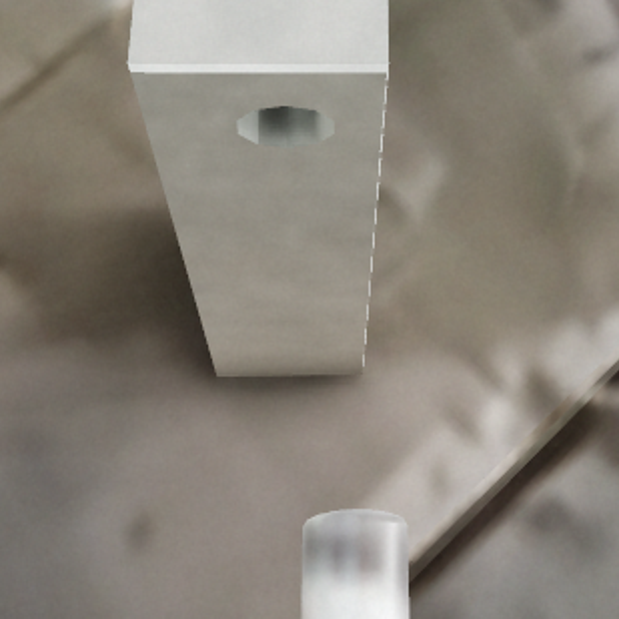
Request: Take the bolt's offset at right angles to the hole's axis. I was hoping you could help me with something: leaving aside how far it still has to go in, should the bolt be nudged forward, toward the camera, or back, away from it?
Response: back
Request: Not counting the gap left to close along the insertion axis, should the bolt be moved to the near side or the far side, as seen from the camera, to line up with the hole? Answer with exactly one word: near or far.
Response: far
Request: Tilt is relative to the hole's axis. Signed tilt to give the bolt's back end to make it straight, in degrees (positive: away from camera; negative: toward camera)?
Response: -5°
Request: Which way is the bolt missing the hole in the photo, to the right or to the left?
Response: It's missing it to the right.
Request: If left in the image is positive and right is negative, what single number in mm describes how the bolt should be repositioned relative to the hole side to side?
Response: +4.9 mm
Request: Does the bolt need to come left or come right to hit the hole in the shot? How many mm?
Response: Left, 4.9 mm
